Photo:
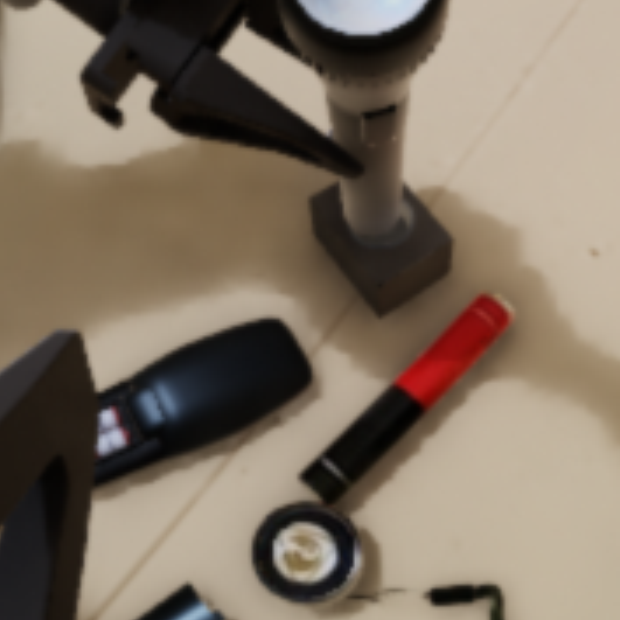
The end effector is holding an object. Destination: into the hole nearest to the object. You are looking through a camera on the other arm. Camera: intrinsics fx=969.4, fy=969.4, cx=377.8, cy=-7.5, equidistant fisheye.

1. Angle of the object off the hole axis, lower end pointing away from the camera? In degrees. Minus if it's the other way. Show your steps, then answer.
Lower end at (372, 209)
50 mm back along its center line: (371, 181)
If it were straight, that would be at (370, 154)
The difference has a component of 24.7 px closer to the camera
At about 1.88 px/mm, that's 24.7 / 1.88 = 13.1 mm
Its top leans asin(13.1 / 50) = 15° that way, so its lower end points farther from the camera
So: 15
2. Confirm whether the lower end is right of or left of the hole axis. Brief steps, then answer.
Lower end at (372, 209), hole at (380, 219)
Gap along the axis ≈ 3.9 mm
Pushed straight in, it lands at (372, 213)
Its miss has a component of 8.5 px left
Scale that way ≈ 2.01 px/mm
Offset = 8.5 / 2.01 = 4.2 mm
So: Left
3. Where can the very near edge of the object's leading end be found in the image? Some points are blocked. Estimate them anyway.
(372, 236)
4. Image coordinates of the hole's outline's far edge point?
(380, 193)
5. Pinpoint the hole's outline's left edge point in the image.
(350, 219)
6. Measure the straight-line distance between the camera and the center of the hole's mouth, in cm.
48.5 cm
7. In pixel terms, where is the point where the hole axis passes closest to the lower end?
(380, 215)
